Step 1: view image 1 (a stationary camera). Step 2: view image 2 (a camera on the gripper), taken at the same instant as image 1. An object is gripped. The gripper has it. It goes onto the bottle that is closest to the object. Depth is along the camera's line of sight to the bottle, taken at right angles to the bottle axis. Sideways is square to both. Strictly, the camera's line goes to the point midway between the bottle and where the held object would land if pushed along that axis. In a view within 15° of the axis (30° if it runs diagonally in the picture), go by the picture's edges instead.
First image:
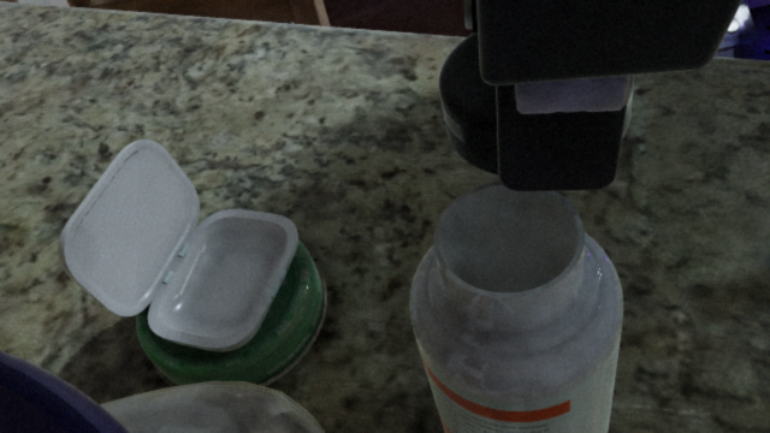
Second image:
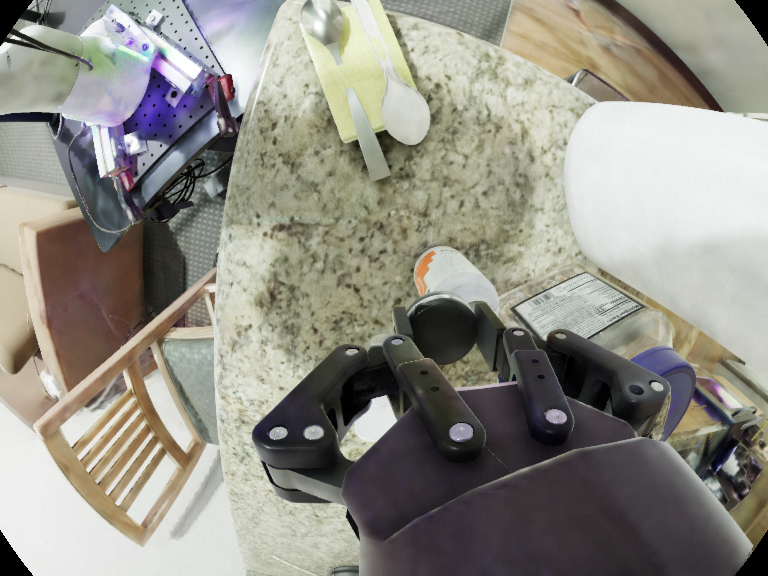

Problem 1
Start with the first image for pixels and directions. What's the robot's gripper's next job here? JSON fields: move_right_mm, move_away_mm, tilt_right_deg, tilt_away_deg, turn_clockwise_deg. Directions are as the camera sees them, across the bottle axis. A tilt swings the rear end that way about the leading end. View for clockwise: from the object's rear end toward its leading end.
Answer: {"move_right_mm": -7.6, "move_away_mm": -25.5, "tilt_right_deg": 1, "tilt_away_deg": -2, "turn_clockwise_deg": 0}
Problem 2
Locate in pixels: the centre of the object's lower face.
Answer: x=535, y=116
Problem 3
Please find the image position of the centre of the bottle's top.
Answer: x=507, y=235
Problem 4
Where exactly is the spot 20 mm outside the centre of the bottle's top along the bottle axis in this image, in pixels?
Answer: x=501, y=170
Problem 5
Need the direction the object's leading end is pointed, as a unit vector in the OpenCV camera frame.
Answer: [0.20, 0.66, 0.72]
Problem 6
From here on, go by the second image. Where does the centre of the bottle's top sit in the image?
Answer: x=474, y=324
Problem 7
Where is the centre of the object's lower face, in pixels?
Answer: x=438, y=323
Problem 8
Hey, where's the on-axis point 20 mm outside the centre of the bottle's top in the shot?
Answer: x=485, y=340
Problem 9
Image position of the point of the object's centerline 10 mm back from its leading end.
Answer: x=441, y=332
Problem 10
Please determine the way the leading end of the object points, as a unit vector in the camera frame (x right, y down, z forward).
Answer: [0.00, -0.37, 0.93]
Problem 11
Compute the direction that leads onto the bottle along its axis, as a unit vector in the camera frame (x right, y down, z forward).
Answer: [-0.04, -0.36, 0.93]
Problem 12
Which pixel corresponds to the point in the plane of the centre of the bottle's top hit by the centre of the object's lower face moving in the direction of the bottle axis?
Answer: x=434, y=315
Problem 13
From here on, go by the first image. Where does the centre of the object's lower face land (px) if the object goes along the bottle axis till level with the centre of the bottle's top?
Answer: x=536, y=147
